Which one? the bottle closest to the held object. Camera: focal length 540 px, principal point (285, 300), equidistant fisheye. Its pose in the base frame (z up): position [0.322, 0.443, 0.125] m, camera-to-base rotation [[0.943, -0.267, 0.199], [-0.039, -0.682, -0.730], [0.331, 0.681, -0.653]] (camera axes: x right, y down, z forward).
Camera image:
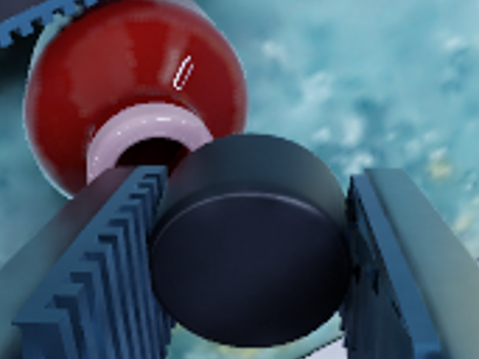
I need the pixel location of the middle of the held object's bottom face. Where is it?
(253, 217)

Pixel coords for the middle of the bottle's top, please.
(155, 180)

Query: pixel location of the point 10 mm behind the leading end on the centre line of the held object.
(249, 260)

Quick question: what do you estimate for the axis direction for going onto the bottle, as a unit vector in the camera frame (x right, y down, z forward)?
[-0.33, -0.68, 0.65]

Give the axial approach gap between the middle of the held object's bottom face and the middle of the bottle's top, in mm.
15.5 mm

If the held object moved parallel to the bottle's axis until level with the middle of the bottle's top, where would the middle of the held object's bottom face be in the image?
(226, 162)

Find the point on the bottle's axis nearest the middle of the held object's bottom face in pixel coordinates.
(172, 238)

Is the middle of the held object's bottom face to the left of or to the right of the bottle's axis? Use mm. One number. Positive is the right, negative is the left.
11.5

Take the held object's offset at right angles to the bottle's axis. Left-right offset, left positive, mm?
-11.5 mm

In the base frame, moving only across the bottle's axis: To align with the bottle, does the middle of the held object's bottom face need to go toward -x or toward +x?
-x

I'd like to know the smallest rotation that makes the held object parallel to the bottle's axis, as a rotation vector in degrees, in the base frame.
[6, 20, 0]

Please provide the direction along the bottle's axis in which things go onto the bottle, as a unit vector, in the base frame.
[0.00, 0.00, -1.00]

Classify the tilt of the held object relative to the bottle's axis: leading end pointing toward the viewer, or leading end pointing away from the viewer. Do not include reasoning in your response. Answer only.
away

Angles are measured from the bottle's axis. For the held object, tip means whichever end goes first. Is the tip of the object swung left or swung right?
It's swung right.

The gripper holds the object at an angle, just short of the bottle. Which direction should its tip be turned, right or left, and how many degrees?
Left, 18 degrees
